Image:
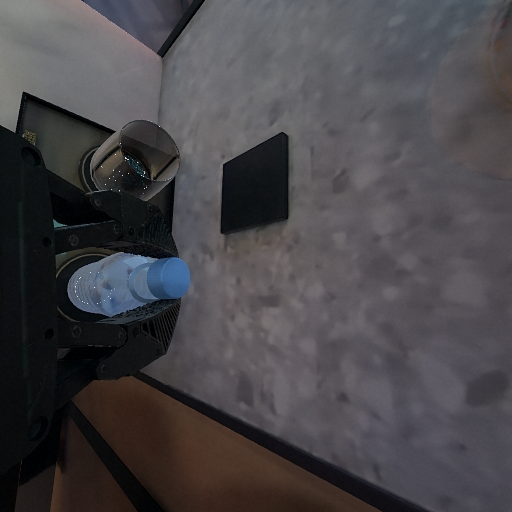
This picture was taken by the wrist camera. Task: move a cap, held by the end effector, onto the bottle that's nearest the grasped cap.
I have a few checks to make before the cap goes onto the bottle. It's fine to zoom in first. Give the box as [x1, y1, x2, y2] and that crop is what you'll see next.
[100, 220, 200, 320]
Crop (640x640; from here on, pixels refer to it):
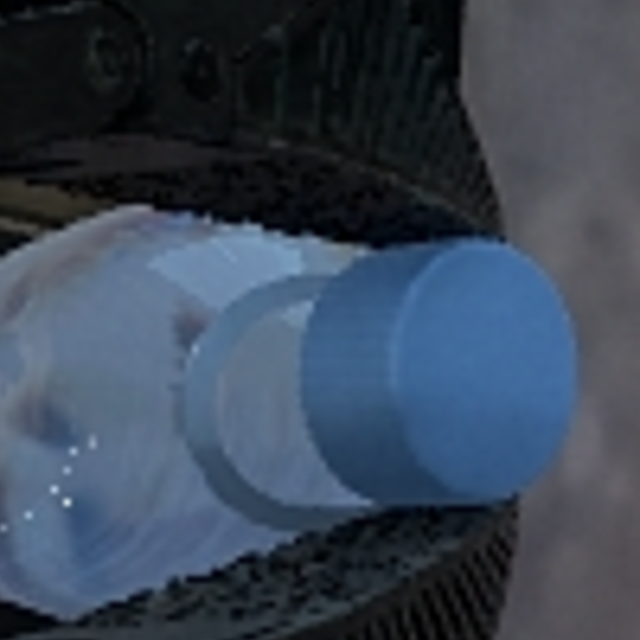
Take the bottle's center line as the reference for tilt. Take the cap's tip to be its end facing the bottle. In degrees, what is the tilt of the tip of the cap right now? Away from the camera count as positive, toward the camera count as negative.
-18°
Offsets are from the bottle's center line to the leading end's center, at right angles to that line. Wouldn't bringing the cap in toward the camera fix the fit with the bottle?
Yes
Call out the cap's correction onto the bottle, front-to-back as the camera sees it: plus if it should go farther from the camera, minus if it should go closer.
-2.5 mm
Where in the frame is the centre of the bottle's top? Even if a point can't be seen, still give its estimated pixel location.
(357, 399)
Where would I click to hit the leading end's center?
(404, 376)
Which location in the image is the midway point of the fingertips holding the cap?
(465, 371)
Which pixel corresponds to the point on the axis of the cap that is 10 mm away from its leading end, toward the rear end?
(468, 371)
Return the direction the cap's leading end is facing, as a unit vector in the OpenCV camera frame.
[-0.89, 0.10, 0.44]
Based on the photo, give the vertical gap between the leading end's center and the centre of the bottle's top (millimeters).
7.0
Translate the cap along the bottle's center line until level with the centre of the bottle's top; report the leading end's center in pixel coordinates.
(376, 379)
